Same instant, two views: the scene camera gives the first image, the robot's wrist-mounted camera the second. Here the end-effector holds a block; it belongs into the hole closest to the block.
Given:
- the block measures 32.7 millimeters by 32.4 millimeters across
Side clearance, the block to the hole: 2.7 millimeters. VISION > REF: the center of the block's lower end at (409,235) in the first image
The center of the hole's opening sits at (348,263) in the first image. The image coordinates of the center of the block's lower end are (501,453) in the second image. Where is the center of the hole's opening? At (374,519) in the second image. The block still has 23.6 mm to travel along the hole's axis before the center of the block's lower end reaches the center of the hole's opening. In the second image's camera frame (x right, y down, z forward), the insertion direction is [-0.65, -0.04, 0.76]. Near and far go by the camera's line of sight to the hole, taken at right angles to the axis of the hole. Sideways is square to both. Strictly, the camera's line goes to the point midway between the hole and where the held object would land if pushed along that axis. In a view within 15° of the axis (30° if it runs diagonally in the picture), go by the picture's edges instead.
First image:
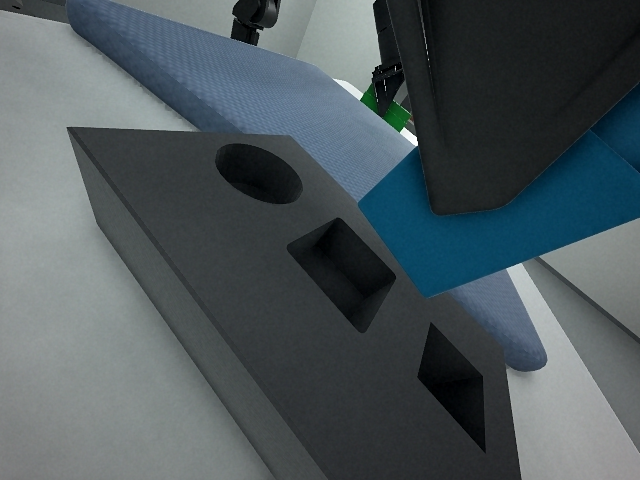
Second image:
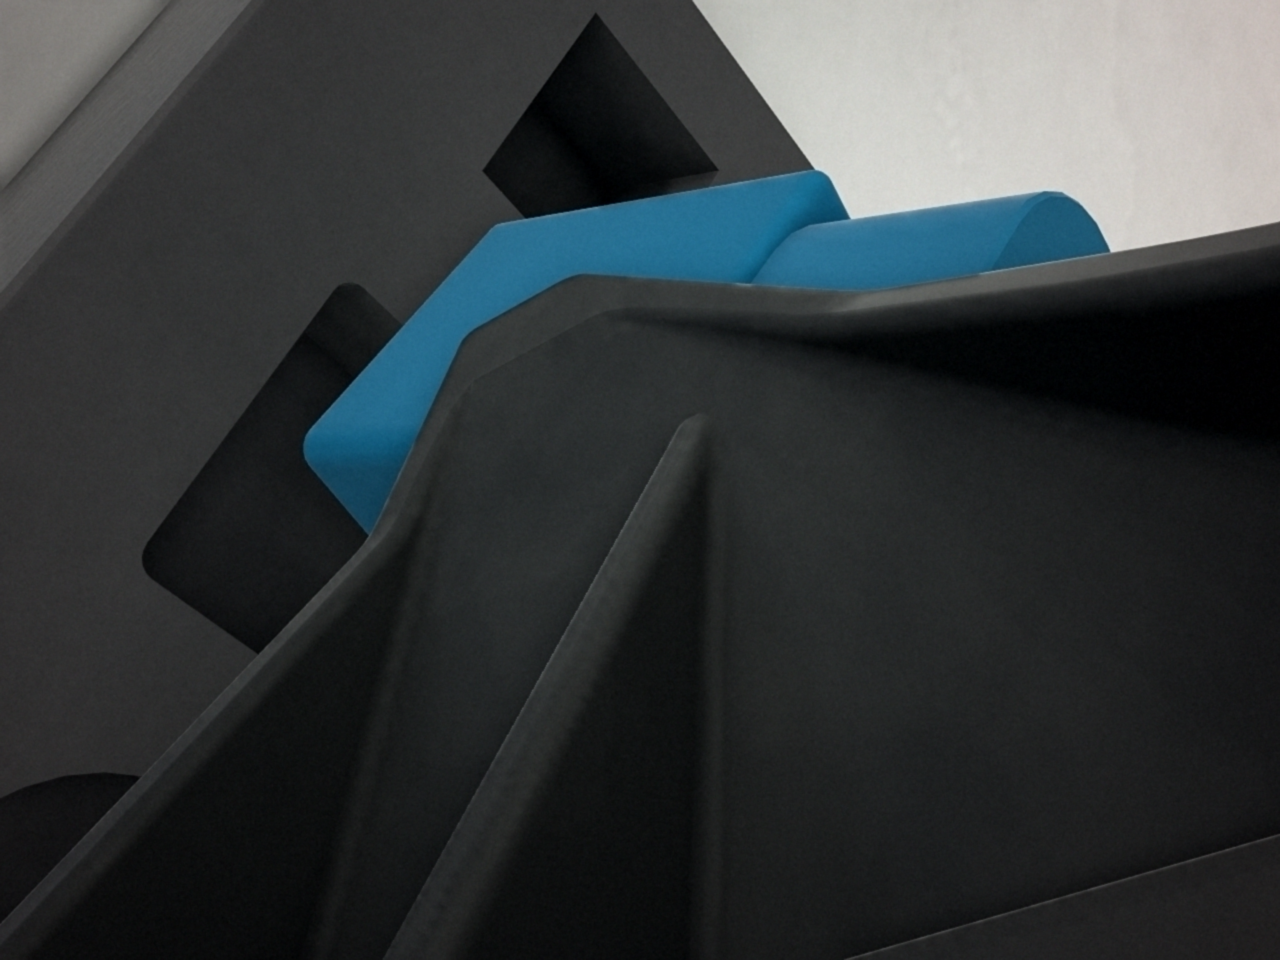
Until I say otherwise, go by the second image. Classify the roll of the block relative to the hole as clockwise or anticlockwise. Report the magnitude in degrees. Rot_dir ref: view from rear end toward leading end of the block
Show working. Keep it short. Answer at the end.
Across its leading end, its midline runs from (403,323) to (587,568)
Matched to the hole, that would run from (388,342) to (599,549)
So it's rolled about 9° clockwise
Answer: clockwise, 9°
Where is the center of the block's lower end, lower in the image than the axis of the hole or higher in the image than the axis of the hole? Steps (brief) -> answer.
Leading end at (501,453), hole at (374,519)
Gap along the axis ≈ 23.6 mm
Pushed straight in, it lands at (377,447)
Its miss has a component of 72.4 px toward the top of the picture
Scale that way ≈ 9.14 px/mm
Offset = 72.4 / 9.14 = 7.9 mm
Answer: higher
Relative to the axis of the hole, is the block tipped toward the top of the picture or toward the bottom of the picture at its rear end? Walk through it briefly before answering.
Leading end at (501,453)
10 mm back along its center line: (572,452)
If it were straight, that would be at (564,456)
The difference has a component of 5.3 px toward the top of the picture
At about 10.98 px/mm, that's 5.3 / 10.98 = 0.5 mm
Its rear end leans asin(0.5 / 10) = 3° that way, so its leading end points toward the bottom of the picture
Answer: up
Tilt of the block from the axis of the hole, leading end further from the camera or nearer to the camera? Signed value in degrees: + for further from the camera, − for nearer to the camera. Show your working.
If it were straight, the block would be seen about 35° from end-on
It's seen about 40° from end-on
Its rear end leans 40 - 35 = 5° further from the camera, so its leading end points nearer to the camera
Answer: -5
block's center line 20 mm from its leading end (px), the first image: (472,194)
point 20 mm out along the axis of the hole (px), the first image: (383,232)
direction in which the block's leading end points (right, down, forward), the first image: [-0.52, 0.51, 0.69]
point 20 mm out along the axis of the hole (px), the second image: (477,533)
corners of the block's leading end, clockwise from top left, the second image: (502,214), (664,458), (500,692), (291,447)
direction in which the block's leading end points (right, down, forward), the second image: [-0.72, 0.00, 0.70]
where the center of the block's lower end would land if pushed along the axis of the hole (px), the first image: (364,270)
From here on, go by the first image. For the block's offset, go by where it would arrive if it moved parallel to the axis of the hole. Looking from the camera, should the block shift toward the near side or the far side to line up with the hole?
Near side
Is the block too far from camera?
Yes
